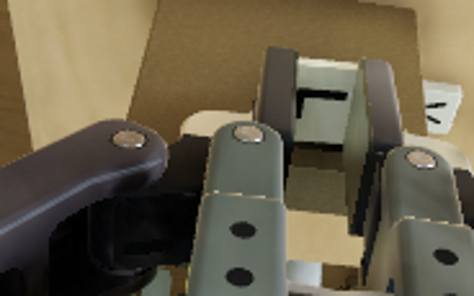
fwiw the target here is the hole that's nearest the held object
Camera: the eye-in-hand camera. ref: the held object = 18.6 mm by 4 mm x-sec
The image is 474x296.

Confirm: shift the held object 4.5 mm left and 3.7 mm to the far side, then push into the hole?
No. That move goes the wrong way. Tilt the held object's tail end 20° to the near side, pivoting on its leading end. Roll it 7° clockwise, as seen from its tail end. Shift the held object 4.5 mm right and 3.7 mm to the far side. Then guide it straight in.
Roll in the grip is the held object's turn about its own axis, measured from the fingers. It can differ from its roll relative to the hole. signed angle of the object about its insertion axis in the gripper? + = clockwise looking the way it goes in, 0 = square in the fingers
-8°
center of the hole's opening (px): (332, 137)
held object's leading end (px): (311, 138)
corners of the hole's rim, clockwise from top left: (282, 116), (382, 128), (383, 157), (279, 145)
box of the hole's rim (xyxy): [279, 116, 383, 157]
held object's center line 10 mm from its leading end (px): (319, 99)
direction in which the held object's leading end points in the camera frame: [-0.18, 0.89, 0.42]
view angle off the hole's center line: 44°
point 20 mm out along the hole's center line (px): (347, 74)
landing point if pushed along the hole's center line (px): (310, 144)
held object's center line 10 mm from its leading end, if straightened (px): (318, 108)
